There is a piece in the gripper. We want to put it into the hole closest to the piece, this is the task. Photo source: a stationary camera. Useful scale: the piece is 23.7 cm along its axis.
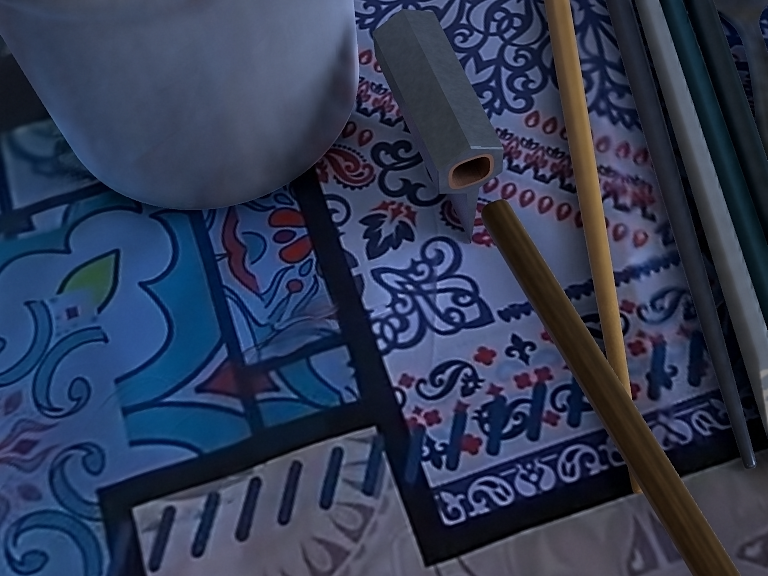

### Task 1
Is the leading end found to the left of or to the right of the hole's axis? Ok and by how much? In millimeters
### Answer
right, 0.8 mm
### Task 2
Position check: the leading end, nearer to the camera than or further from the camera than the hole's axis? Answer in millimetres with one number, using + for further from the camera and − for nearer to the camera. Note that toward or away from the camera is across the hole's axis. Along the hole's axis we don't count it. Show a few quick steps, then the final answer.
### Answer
Leading end at (493, 209), hole at (471, 171)
Gap along the axis ≈ 9.4 mm
Pushed straight in, it lands at (478, 178)
Its miss has a component of 9.5 px further from the camera
Scale that way ≈ 2.18 px/mm
Offset = 9.5 / 2.18 = 4.4 mm
Answer: +4.4
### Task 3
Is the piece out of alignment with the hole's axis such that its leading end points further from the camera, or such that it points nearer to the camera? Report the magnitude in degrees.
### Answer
further, 10 degrees
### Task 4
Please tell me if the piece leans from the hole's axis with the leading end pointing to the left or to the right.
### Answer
left
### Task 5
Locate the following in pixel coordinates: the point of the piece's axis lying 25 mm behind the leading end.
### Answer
(539, 285)
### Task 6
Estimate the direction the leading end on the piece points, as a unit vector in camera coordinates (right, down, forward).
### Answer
[-0.34, -0.71, 0.62]
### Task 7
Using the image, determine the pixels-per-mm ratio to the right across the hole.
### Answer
4.3
